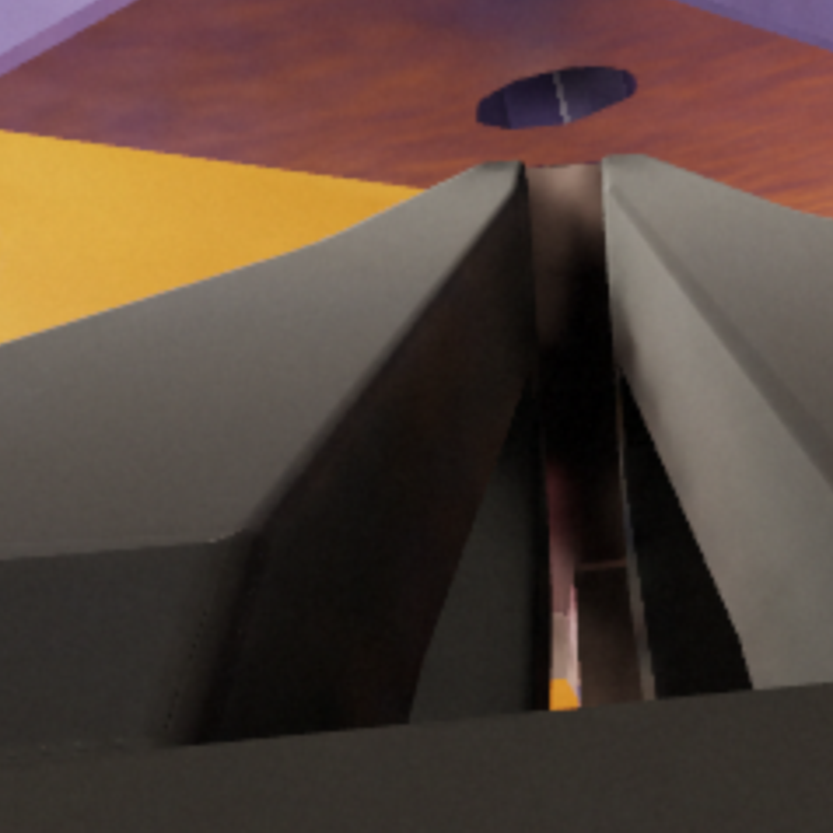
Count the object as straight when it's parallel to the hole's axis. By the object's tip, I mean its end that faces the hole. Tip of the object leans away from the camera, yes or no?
No
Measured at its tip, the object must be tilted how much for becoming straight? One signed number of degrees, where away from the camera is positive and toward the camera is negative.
+18°
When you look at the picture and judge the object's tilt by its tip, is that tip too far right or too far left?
The tip is too far right.
